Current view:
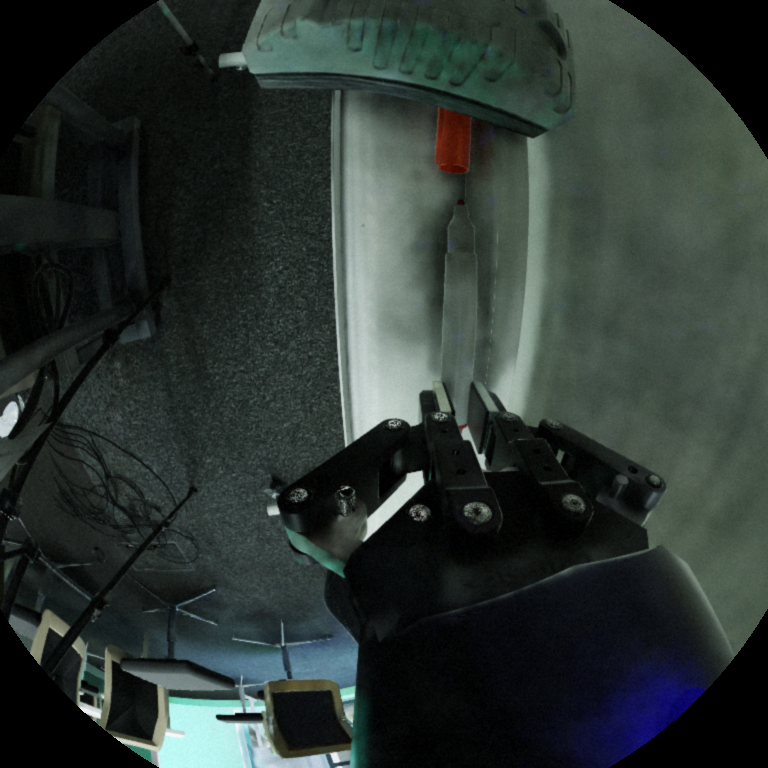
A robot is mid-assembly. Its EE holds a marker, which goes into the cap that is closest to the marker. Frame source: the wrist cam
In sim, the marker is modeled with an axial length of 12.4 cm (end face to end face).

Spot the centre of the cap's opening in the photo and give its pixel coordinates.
(453, 168)

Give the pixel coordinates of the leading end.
(460, 199)

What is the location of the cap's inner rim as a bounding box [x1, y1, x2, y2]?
[439, 164, 467, 173]

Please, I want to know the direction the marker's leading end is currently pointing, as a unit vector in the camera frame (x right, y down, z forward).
[0.01, -0.97, -0.26]

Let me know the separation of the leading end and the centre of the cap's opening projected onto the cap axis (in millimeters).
16.5 mm

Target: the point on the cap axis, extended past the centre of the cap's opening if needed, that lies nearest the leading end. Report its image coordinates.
(451, 197)

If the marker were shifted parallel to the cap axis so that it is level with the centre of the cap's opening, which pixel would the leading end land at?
(463, 170)

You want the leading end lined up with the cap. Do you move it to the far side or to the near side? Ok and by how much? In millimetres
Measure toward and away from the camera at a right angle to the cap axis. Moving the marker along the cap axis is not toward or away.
near side, 1.6 mm

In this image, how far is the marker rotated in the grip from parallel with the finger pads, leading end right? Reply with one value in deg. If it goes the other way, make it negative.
0

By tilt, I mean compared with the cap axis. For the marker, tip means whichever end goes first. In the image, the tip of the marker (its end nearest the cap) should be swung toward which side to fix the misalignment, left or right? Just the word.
right

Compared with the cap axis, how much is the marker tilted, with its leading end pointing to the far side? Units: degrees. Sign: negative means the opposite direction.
6

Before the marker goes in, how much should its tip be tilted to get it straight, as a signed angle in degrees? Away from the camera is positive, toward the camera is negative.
-6°
